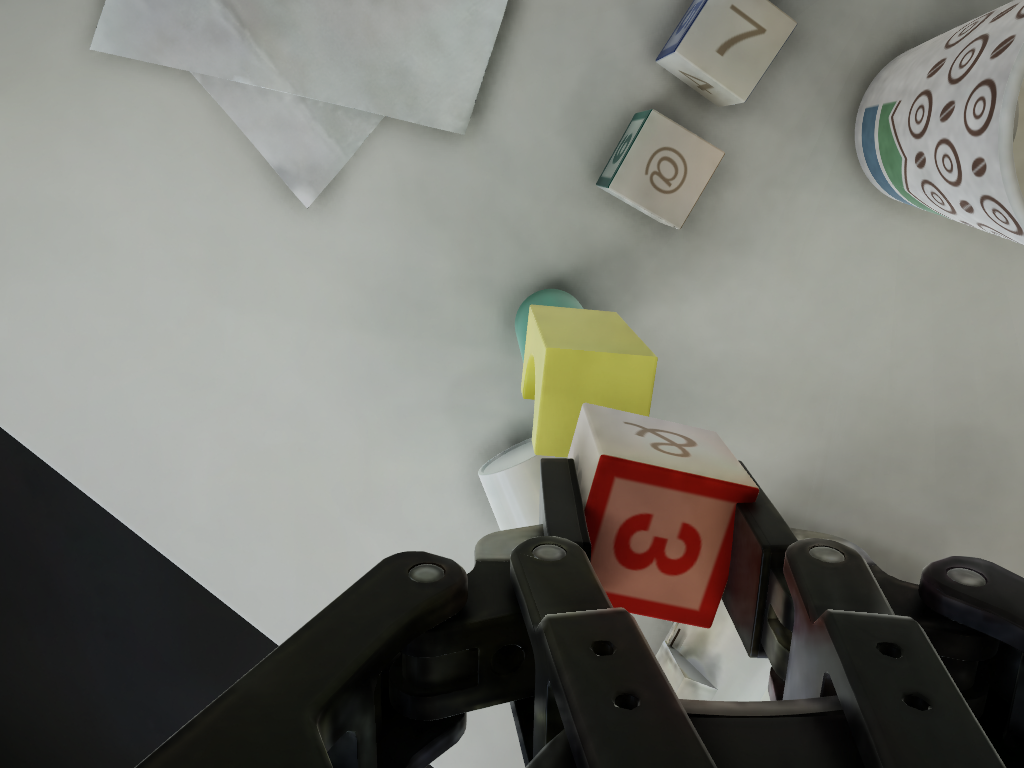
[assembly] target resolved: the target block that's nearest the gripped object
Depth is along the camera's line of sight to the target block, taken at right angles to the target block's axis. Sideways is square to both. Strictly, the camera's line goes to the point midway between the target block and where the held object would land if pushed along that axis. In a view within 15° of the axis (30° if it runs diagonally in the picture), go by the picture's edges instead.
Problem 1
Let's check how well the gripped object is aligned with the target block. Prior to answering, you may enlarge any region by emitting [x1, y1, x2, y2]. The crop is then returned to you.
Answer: [370, 240, 720, 590]
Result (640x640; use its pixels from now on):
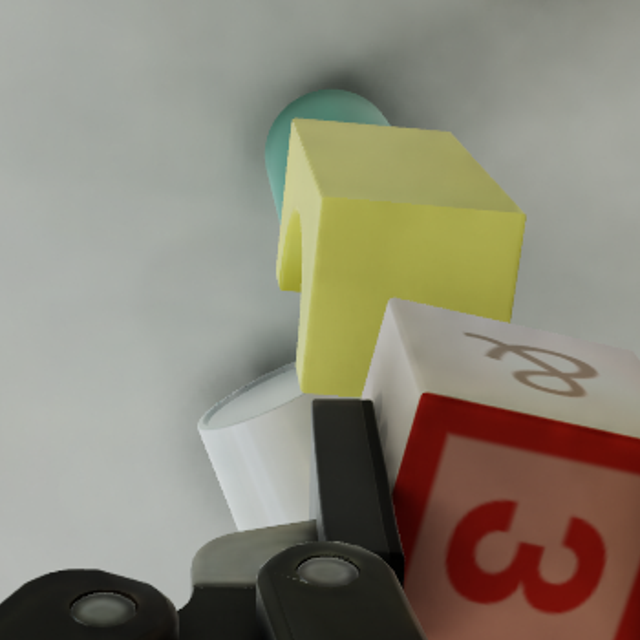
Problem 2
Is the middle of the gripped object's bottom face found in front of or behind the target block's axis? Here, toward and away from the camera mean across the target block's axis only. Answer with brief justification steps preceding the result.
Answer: Leading end at [477, 438], target block at [412, 304]
Gap along the axis ≈ 33.0 mm
Pushed straight on, it lands at [433, 348]
Its miss has a component of 48.8 px away from the viewer
Scale that way ≈ 6.73 px/mm
Offset = 48.8 / 6.73 = 7.3 mm
So: Behind
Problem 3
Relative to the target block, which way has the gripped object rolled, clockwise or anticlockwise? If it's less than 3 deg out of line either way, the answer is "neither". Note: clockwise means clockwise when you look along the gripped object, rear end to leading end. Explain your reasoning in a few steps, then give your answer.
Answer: Across its leading end, its midline runs from [356, 412] to [597, 464]
Matched to the target block, that would run from [352, 427] to [601, 448]
So it's rolled about 8° clockwise
So: Clockwise
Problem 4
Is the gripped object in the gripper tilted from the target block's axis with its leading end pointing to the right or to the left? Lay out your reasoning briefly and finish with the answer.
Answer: Leading end at [477, 438]
30 mm back along its center line: [526, 558]
If it were straight, that would be at [534, 553]
The difference has a component of 9.2 px to the left
At about 10.02 px/mm, that's 9.2 / 10.02 = 0.9 mm
Its rear end leans asin(0.9 / 30) = 2° that way, so its leading end points to the right
So: Right
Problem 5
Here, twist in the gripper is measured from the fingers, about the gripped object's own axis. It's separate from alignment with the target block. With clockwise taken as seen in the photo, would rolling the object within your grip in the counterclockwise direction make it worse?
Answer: No
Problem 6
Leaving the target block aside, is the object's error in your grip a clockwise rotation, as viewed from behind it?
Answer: Yes
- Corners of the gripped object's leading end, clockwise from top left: [388, 294], [635, 349], [561, 573], [324, 524]
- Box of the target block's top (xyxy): [298, 195, 529, 409]
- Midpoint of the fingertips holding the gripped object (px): [485, 483]
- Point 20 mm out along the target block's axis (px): [435, 351]
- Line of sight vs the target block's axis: 19 deg
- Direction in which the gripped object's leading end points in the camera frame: [-0.02, -0.29, 0.96]
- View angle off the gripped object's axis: 25 deg
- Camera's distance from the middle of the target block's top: 21.0 cm
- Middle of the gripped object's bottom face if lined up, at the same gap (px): [453, 387]
